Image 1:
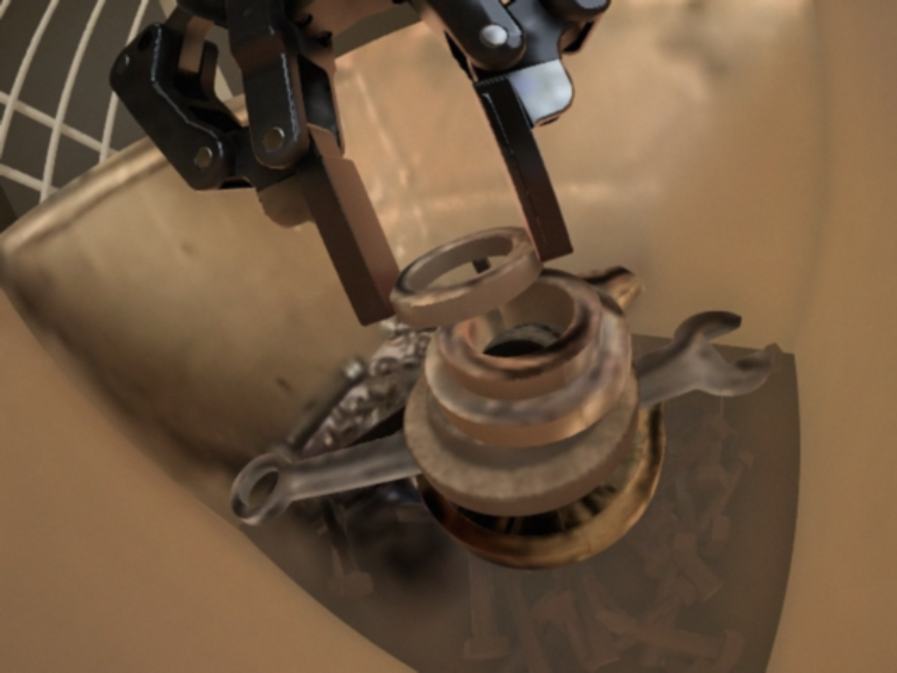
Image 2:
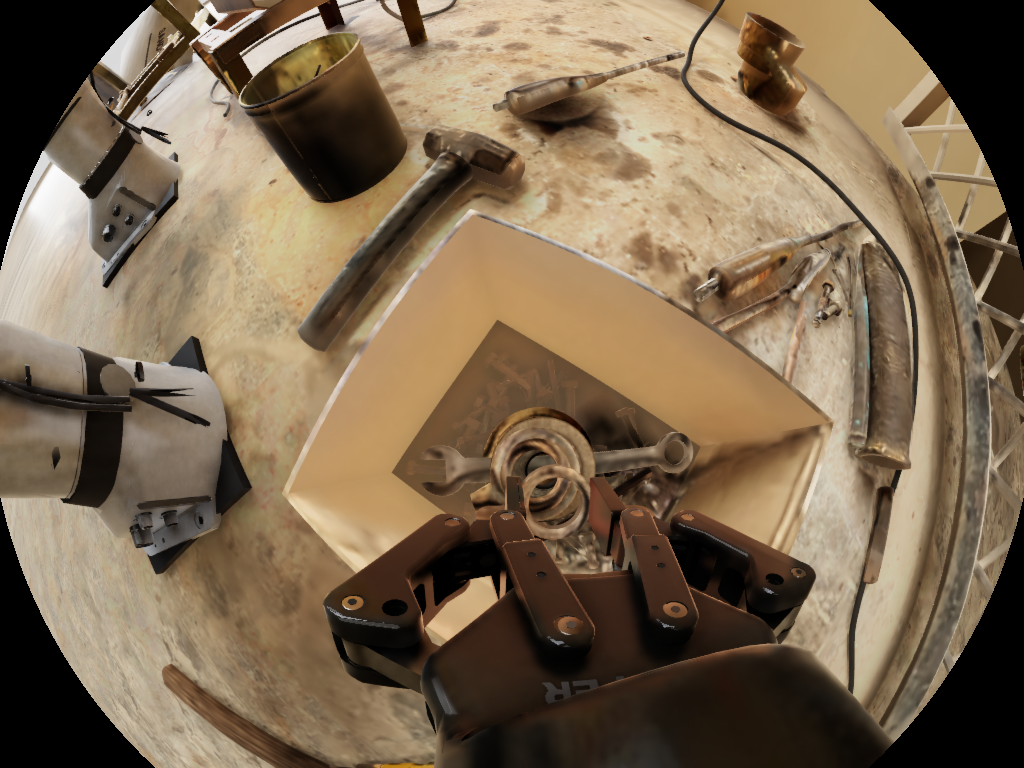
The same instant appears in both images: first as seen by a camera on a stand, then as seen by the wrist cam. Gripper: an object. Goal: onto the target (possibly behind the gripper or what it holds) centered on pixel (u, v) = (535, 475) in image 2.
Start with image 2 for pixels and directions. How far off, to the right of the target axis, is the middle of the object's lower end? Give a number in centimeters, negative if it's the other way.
0.9

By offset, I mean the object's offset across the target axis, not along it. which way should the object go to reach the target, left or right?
left

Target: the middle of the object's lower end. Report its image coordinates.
[553, 501]

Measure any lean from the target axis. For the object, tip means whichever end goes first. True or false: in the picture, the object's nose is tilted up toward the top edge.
True

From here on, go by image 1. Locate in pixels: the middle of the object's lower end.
[468, 281]

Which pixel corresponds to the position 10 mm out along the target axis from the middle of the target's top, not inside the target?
[507, 271]

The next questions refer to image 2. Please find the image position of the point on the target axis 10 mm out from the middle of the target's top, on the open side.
[535, 476]

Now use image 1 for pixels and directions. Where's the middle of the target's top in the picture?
[518, 311]

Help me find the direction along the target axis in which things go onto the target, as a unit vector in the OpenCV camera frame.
[0.32, 0.75, 0.59]

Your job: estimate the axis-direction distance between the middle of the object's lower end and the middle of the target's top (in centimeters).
0.3

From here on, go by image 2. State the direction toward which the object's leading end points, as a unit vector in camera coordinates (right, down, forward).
[-0.04, 0.06, 1.00]

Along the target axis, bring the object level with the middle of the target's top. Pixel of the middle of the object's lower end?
[553, 500]

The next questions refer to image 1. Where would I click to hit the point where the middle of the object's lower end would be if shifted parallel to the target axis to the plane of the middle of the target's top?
[472, 293]

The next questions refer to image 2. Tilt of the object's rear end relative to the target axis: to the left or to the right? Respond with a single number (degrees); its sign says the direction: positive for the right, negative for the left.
4

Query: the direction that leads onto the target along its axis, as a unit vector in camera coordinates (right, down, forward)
[0.03, 0.19, 0.98]

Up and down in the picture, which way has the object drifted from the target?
Down

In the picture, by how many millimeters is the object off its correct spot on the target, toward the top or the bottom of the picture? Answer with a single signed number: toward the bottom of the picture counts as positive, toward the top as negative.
+12 mm

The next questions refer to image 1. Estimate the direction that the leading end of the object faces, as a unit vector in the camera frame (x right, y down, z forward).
[0.38, 0.80, 0.47]

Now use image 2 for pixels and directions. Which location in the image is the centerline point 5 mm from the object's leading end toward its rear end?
[555, 503]

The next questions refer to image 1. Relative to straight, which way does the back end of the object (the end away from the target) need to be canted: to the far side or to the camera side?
Camera side

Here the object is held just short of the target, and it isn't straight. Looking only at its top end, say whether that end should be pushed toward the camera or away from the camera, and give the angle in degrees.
Toward the camera, 8°
